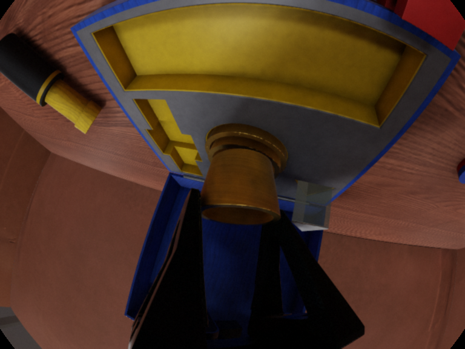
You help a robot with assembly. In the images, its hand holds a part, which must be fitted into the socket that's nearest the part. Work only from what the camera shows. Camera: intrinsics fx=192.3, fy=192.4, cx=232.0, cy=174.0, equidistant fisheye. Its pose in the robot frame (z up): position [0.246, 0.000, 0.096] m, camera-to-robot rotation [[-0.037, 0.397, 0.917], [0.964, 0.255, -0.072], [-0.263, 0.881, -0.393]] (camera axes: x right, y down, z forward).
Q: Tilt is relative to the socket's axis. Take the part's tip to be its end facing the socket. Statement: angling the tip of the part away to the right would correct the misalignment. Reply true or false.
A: true
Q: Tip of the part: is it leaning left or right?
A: Left.
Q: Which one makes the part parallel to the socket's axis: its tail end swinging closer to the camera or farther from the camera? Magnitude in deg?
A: Farther, 2.6°
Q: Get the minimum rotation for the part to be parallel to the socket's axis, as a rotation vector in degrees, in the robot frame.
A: [10, 2, 0]
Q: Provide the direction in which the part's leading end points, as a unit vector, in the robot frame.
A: [0.04, -0.18, -0.98]
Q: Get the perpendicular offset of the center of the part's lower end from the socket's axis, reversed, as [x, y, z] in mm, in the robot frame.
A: [20.0, 0.3, 0.0]
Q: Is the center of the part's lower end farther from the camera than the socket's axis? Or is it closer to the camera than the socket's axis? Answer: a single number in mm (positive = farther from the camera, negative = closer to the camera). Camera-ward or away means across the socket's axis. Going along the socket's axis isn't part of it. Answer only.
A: -20.0
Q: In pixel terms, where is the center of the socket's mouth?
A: [243, 166]
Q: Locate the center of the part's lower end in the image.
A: [241, 164]
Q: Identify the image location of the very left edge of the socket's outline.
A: [212, 157]
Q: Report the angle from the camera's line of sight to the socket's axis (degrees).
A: 63.7°
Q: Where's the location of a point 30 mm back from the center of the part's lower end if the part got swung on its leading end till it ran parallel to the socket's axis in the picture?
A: [227, 215]
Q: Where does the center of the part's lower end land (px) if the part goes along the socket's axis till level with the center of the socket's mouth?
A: [245, 151]
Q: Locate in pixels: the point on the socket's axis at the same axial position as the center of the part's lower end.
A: [239, 178]
